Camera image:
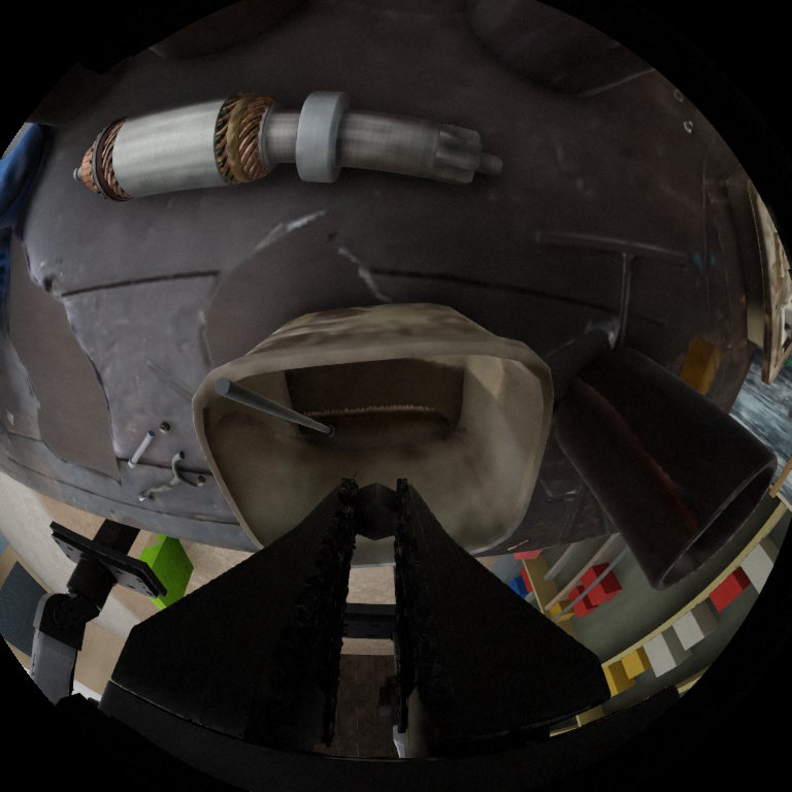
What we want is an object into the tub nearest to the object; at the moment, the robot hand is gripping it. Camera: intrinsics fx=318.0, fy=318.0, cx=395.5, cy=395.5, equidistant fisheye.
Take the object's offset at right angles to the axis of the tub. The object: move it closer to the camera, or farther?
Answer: Farther
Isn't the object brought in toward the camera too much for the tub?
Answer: Yes
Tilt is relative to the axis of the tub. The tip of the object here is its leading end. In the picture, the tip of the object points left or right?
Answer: right
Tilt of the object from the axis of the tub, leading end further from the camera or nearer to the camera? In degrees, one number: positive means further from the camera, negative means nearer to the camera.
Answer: 1
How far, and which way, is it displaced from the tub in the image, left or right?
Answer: 0.9 mm left
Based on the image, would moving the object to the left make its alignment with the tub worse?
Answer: Yes
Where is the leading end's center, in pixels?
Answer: [376, 502]
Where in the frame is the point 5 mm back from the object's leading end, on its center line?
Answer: [375, 513]
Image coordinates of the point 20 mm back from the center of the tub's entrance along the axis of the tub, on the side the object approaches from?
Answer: [380, 536]
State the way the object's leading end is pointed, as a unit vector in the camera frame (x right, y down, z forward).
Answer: [0.00, -0.46, 0.89]
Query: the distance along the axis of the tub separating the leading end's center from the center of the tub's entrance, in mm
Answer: 6.6 mm
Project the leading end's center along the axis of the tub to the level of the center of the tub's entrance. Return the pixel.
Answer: [376, 488]
